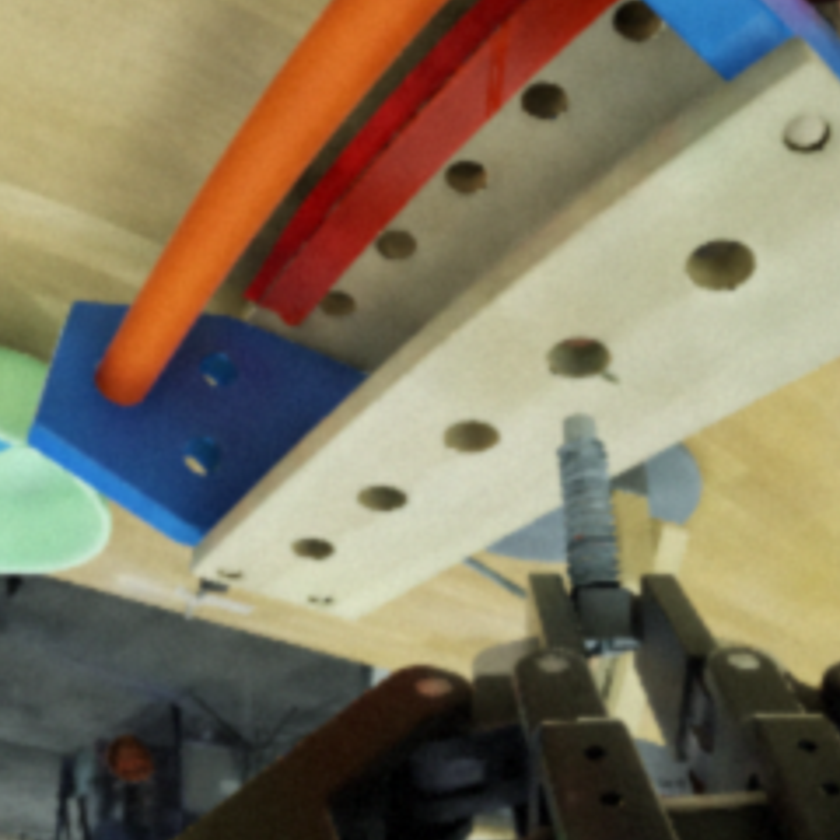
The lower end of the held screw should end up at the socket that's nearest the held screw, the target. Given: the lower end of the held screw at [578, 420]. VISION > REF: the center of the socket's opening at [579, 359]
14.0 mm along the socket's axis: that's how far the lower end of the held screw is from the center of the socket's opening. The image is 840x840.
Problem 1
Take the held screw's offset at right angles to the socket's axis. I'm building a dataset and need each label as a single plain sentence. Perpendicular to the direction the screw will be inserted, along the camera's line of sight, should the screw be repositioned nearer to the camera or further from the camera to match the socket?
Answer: It should be repositioned nearer to the camera.
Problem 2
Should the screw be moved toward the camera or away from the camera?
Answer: toward the camera
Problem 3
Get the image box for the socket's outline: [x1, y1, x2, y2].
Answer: [547, 338, 610, 379]
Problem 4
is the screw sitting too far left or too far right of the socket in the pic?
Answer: too far left
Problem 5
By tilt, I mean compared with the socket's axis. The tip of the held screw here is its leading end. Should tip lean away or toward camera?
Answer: away
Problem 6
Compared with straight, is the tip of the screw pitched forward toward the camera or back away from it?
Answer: The tip is pitched forward toward the camera.
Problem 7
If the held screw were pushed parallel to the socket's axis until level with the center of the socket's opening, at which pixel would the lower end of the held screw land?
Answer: [573, 371]
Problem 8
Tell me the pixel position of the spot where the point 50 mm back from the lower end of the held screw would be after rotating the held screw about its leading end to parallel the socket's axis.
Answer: [593, 631]
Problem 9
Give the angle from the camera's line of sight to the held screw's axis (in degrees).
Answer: 63°
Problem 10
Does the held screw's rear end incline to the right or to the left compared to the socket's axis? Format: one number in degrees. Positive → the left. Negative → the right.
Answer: -1
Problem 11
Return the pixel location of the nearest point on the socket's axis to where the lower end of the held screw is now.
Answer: [583, 408]
